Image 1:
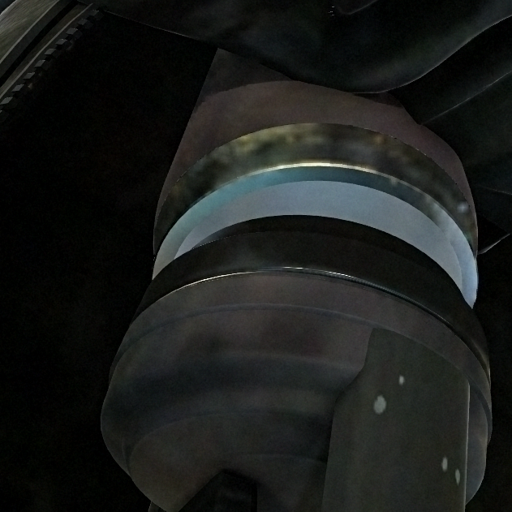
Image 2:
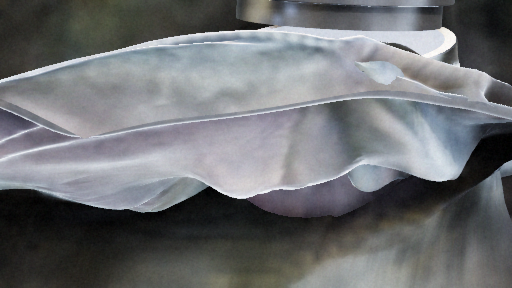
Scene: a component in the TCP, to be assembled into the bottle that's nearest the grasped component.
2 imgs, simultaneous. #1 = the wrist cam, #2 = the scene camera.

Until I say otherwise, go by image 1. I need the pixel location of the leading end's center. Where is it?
(320,323)
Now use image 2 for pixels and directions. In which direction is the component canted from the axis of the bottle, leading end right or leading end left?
left
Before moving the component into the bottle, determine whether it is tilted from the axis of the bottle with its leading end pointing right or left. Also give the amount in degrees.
6° left
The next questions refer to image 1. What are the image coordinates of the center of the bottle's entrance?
(319,299)
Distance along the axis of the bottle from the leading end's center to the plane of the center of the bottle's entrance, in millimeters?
7 mm
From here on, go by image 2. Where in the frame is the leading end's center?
(338,21)
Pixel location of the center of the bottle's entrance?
(341,42)
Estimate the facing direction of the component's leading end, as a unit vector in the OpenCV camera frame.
[-0.04, 0.99, 0.16]
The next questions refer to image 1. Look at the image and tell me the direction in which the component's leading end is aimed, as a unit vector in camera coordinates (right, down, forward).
[0.07, -0.65, 0.76]
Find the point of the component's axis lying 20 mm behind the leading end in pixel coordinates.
(305,401)
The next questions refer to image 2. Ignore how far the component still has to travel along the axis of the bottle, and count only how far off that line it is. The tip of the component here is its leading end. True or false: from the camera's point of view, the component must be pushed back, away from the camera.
False
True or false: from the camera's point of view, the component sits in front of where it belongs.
False
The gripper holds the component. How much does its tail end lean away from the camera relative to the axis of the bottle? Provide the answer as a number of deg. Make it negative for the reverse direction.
+8
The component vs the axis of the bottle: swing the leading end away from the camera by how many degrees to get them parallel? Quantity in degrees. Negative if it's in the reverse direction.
+8
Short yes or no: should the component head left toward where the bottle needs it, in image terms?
No
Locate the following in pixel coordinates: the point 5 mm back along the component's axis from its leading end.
(339,7)
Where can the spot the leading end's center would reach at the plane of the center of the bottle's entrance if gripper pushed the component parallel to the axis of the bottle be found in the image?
(339,42)
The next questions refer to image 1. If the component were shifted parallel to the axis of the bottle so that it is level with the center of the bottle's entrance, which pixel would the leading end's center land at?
(320,301)
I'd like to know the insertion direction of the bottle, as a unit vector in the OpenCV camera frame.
[-0.09, -0.57, 0.81]
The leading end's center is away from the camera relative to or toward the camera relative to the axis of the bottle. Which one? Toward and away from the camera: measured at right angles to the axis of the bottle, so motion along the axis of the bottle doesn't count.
away
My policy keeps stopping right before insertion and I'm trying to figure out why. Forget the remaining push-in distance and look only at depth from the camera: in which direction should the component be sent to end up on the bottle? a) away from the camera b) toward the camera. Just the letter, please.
b
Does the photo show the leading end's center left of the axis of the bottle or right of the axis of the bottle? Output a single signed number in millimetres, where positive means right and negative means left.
0
